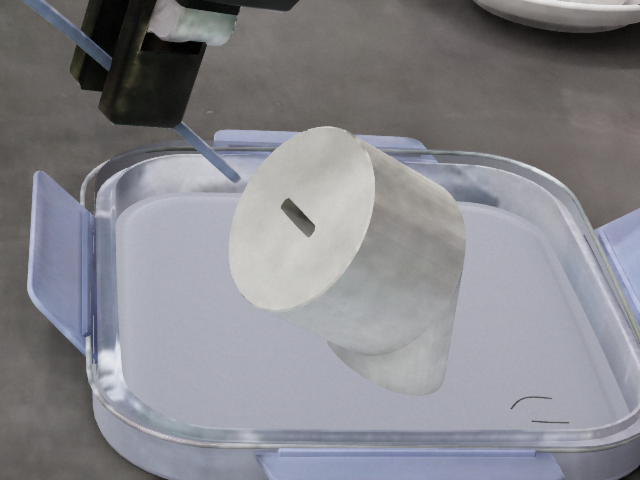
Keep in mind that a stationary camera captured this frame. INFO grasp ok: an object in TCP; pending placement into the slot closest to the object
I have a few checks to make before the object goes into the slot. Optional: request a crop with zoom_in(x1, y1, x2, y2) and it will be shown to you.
zoom_in(130, 60, 350, 280)
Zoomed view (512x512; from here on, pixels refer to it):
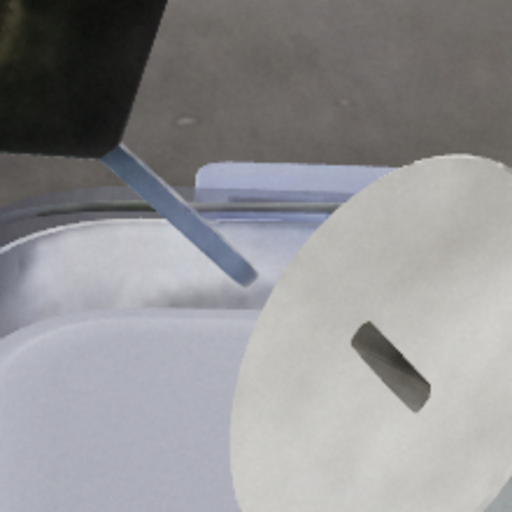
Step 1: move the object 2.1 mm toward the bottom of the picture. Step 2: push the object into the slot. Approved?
No. Tilt the object's rear end 9° toward the bottom of the picture and 6° further from the camera, pivoting on its leading end. Then make that move, and push it straight in.
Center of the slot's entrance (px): (390, 366)
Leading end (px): (239, 267)
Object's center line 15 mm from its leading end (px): (165, 205)
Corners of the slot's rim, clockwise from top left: (366, 317), (435, 389), (415, 417), (347, 343)
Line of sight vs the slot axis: 50°
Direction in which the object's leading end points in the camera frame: [0.53, 0.45, 0.72]
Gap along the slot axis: 27.5 mm
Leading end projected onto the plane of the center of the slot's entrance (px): (398, 350)
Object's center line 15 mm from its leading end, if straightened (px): (147, 219)
